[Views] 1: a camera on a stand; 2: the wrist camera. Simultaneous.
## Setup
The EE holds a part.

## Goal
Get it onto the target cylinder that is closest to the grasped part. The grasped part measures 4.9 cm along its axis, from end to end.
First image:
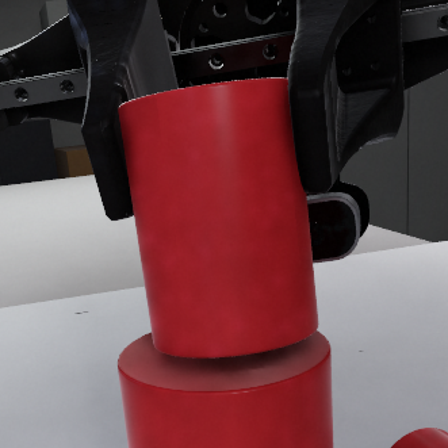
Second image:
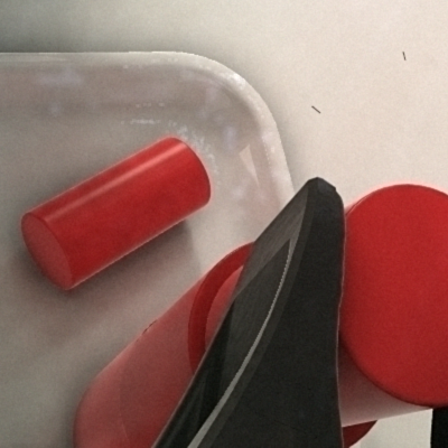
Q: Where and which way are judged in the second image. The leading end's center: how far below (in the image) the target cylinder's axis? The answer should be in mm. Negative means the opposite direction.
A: 1.0

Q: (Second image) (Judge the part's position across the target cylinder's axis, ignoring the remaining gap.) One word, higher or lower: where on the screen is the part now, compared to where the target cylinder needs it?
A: lower

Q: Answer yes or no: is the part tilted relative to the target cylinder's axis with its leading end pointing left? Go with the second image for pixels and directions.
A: Yes

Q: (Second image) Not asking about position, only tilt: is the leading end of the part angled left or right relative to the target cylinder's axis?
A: Left

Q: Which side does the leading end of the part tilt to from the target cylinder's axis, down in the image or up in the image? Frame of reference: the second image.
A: Up

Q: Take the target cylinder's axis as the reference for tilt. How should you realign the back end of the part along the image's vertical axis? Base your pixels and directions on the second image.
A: Tilt it up

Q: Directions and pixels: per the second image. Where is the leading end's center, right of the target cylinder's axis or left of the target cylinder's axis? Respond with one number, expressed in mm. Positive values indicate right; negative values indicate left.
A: -3.0

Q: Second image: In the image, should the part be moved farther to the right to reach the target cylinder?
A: Yes
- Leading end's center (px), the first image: (235, 334)
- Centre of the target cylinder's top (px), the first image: (222, 348)
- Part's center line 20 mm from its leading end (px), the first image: (223, 240)
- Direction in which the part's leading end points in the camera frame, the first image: [0.14, 0.97, 0.22]
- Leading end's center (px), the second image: (289, 342)
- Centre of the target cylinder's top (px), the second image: (297, 342)
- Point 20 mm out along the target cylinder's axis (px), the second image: (342, 313)
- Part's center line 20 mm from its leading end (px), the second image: (337, 323)
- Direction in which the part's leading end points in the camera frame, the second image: [-0.50, 0.34, 0.79]
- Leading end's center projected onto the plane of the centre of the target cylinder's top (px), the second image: (283, 345)
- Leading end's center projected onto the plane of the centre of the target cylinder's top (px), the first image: (236, 345)
